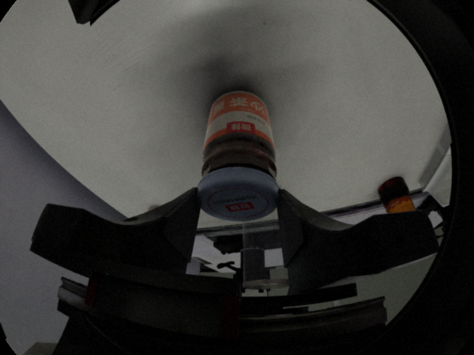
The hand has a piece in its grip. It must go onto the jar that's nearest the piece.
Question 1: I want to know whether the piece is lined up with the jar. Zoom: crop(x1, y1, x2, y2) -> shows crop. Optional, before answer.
crop(150, 110, 310, 270)
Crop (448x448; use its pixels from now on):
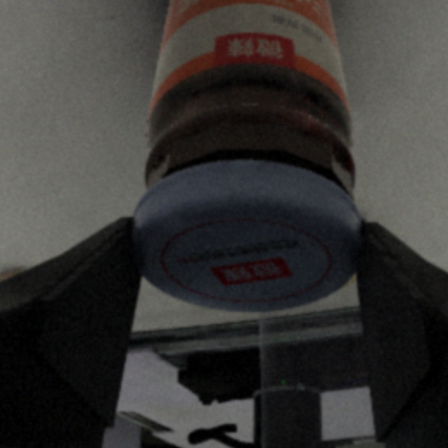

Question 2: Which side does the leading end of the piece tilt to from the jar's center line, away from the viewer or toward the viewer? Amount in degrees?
0°

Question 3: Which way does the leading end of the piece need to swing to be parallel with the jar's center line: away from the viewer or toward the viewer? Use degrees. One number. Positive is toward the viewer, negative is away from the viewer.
0

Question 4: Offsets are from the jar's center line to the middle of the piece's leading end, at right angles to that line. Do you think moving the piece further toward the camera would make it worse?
No
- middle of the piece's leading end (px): (246, 231)
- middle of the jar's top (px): (249, 216)
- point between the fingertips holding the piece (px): (246, 216)
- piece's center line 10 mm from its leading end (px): (246, 263)
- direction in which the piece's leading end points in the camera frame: [0.02, -0.80, 0.60]
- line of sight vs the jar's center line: 56°
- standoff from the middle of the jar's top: 1.0 mm
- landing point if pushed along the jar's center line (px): (246, 228)
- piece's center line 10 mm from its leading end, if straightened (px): (246, 263)
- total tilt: 1°
